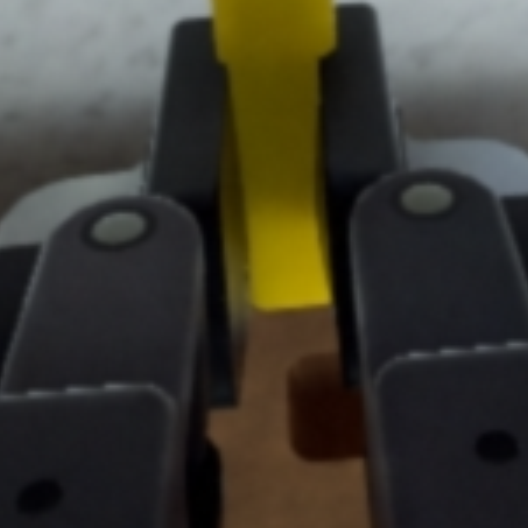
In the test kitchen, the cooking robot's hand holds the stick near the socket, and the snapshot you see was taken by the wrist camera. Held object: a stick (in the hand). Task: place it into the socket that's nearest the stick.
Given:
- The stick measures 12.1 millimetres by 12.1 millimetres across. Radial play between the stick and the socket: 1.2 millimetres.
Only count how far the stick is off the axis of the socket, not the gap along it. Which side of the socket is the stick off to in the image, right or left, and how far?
Left, 5.1 mm

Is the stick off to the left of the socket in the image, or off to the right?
It's off to the left.

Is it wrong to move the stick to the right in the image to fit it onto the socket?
No

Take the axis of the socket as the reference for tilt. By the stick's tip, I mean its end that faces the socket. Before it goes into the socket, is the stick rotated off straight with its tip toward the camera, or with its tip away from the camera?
It's rotated with its tip toward the camera.

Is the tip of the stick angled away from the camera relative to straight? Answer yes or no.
no
